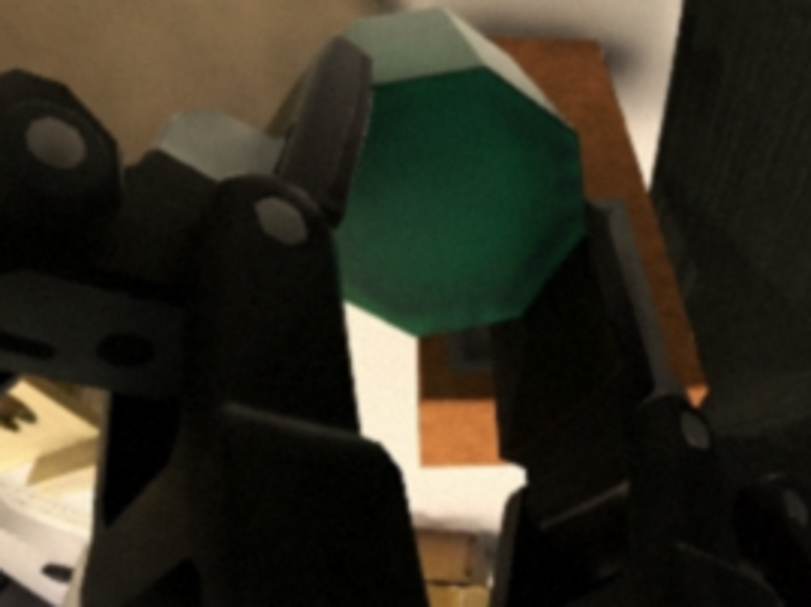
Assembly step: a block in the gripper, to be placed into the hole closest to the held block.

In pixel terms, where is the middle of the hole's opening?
[547, 277]
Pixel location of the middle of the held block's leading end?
[447, 259]
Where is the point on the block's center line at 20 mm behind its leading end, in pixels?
[431, 148]
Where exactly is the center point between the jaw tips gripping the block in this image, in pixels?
[435, 166]
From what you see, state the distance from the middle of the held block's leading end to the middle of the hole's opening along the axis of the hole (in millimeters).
29.0
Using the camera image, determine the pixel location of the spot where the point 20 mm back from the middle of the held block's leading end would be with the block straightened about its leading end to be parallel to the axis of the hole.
[452, 171]
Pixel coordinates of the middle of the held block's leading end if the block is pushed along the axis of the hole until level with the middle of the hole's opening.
[442, 353]
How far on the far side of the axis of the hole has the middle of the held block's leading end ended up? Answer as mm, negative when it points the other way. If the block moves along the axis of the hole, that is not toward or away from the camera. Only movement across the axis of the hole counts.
-23.2
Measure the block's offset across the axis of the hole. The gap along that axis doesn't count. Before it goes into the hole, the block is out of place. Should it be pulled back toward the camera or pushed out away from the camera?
Pushed out
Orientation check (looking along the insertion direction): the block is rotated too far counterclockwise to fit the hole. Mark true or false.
True
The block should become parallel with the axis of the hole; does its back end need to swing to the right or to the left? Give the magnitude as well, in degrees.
12° right
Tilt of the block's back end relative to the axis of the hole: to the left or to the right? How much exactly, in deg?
12° left
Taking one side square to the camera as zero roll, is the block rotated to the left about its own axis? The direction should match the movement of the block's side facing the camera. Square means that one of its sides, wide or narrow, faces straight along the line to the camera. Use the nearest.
no
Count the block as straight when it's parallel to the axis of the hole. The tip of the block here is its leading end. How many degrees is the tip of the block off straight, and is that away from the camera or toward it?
17°, toward the camera
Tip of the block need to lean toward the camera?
No
